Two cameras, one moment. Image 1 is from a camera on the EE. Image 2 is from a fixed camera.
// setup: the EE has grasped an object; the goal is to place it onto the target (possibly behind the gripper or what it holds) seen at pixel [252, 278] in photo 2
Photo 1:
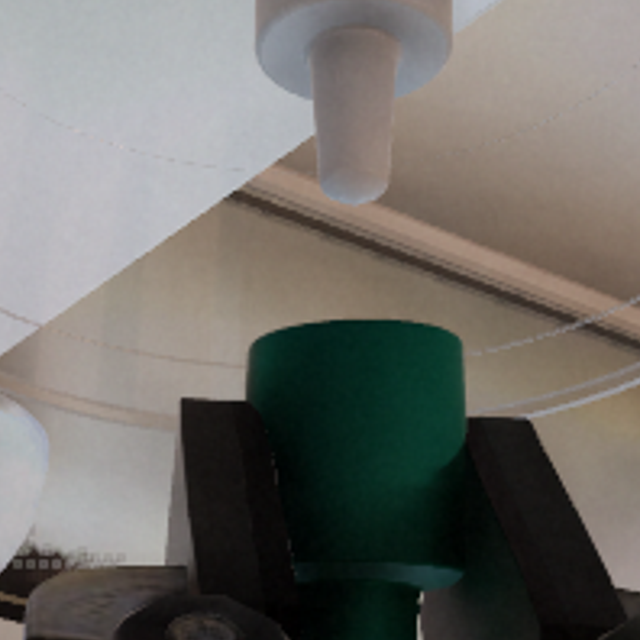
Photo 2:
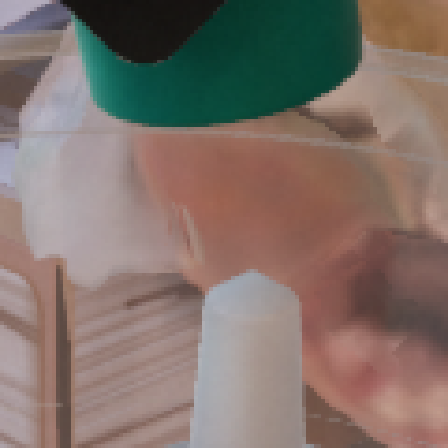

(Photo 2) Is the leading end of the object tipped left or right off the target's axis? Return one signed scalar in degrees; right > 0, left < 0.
+11
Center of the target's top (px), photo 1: (353, 199)
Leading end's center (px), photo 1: (354, 342)
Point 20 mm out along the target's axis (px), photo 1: (353, 407)
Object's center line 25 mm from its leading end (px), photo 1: (351, 634)
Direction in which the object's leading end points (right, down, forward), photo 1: [0.04, -0.97, 0.24]
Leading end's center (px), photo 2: (228, 78)
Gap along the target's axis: 13.0 mm
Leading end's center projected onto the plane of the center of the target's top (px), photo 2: (222, 277)
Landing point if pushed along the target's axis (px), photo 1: (354, 210)
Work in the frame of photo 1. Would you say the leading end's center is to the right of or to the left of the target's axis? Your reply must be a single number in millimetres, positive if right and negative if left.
+0.1
